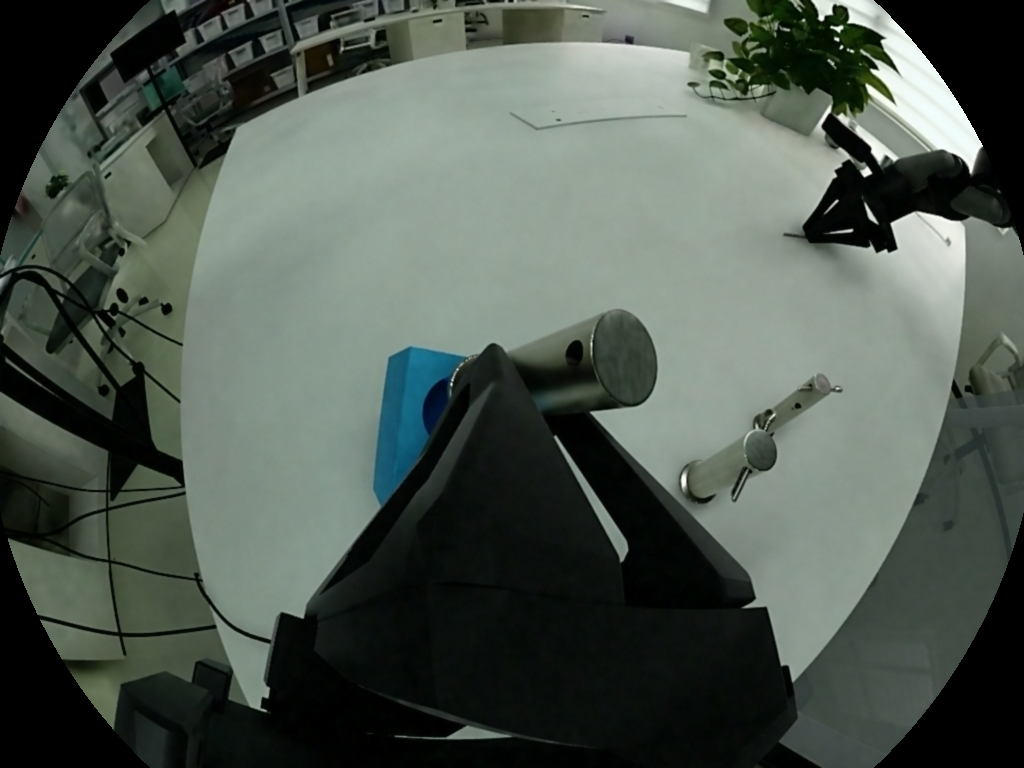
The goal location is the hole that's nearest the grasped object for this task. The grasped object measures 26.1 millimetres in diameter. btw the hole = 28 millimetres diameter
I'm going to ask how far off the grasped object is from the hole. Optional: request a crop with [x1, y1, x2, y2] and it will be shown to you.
[390, 260, 690, 560]
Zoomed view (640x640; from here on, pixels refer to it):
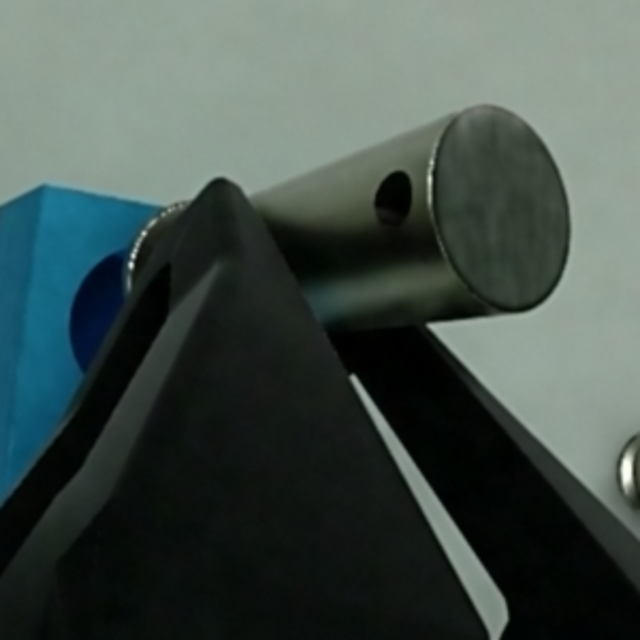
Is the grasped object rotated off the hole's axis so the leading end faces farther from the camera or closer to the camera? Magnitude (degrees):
1 degree closer
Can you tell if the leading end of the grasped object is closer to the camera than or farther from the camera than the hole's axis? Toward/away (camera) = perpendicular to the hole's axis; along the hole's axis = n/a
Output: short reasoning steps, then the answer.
Leading end at [197, 283], hole at [147, 326]
Gap along the axis ≈ 13.7 mm
Pushed straight in, it lands at [166, 282]
Its miss has a component of 13.9 px farther from the camera
Scale that way ≈ 5.37 px/mm
Offset = 13.9 / 5.37 = 2.6 mm
Answer: Farther
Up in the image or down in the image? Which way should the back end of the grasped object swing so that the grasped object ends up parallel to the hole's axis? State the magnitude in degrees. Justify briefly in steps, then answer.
Leading end at [197, 283]
50 mm back along its center line: [406, 231]
If it were straight, that would be at [394, 290]
The difference has a component of 60.8 px up in the image
At about 9.64 px/mm, that's 60.8 / 9.64 = 6.3 mm
Its back end leans asin(6.3 / 50) = 7° that way, so its leading end points down in the image
Answer: 7 degrees down
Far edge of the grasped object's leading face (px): [268, 292]
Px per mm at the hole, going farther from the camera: 5.4
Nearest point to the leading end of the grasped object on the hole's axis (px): [177, 331]
